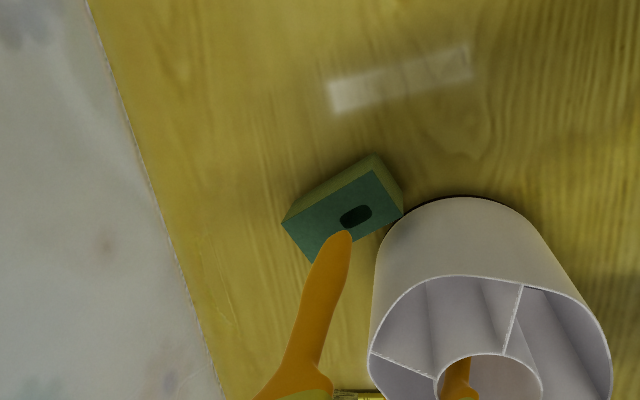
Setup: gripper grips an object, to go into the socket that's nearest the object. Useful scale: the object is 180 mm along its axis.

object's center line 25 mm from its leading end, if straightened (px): (333, 257)
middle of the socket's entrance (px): (355, 216)
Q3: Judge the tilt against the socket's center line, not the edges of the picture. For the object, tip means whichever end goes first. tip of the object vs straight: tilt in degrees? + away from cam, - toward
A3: -2°
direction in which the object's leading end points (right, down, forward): [0.20, -0.42, 0.89]
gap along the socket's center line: 29.7 mm
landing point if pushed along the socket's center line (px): (345, 213)
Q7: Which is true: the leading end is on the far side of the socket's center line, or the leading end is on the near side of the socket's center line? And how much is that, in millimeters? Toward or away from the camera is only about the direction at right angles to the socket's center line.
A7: 0.4 mm to the near side
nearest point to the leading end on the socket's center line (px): (350, 238)
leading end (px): (339, 235)
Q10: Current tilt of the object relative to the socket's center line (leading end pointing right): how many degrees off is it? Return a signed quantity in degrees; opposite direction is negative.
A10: +1
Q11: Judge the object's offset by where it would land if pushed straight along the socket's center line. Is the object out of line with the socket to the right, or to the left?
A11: left
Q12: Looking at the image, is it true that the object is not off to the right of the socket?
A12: Yes
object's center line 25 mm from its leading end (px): (332, 258)
